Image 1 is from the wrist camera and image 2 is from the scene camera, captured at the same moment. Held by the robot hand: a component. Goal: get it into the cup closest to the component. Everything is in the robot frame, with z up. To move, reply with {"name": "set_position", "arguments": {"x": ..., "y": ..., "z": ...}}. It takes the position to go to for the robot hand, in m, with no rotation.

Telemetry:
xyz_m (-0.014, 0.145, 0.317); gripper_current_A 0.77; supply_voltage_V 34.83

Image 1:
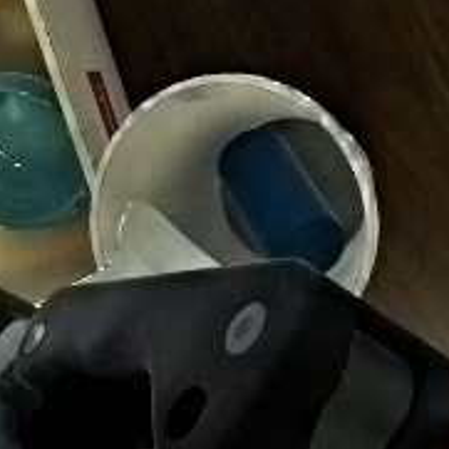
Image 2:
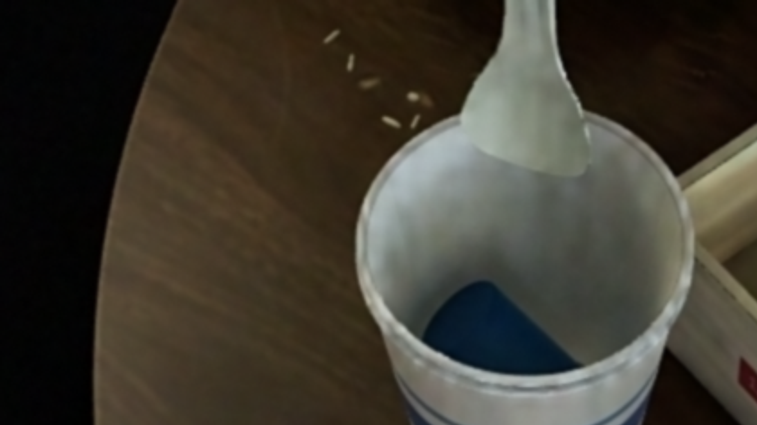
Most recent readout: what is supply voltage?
34.83 V
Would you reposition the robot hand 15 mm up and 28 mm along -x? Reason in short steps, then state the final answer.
Now at (-0.014, 0.145, 0.317)
Move by (-0.028, 0.000, 0.015)
x: -0.014 - 0.028 = -0.042
y: 0.145 + 0.000 = 0.145
z: 0.317 + 0.015 = 0.332
So: {"name": "set_position", "arguments": {"x": -0.042, "y": 0.145, "z": 0.332}}
